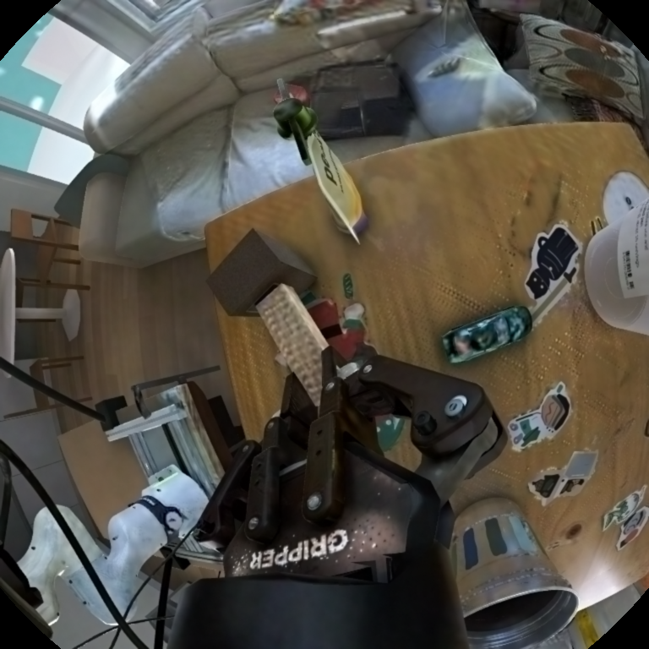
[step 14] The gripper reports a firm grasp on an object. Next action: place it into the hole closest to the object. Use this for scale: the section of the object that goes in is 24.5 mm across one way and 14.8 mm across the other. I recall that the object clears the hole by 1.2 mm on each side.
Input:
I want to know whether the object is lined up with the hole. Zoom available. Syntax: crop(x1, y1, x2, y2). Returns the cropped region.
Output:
crop(200, 220, 380, 400)
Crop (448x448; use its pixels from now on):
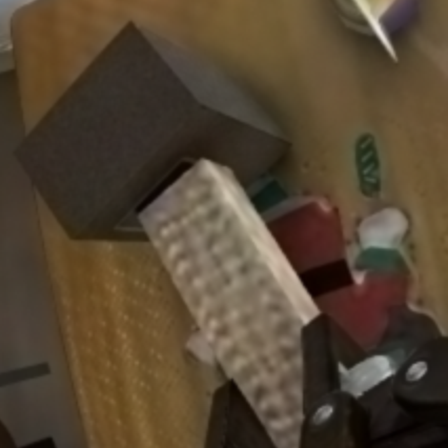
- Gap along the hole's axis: 7.1 mm
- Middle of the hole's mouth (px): [163, 196]
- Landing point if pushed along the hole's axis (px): [168, 171]
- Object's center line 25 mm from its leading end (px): [229, 267]
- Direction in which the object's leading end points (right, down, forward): [-0.52, -0.81, 0.27]

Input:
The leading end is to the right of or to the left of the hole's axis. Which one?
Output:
Right

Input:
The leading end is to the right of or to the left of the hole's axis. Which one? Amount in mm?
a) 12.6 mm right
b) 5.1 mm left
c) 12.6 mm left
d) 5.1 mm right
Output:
d
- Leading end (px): [183, 191]
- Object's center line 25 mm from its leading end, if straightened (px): [239, 263]

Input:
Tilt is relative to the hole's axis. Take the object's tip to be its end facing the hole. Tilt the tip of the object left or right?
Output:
Left

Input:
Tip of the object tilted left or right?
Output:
Right

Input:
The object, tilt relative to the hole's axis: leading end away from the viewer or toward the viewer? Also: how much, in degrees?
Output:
5° away

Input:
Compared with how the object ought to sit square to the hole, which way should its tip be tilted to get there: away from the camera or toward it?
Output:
Toward it

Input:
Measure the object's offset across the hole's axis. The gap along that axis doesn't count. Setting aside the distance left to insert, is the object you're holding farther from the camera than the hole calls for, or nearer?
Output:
Nearer

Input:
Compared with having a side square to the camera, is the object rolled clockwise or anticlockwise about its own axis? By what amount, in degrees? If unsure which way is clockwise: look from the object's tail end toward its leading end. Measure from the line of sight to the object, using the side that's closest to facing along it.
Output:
23° anticlockwise
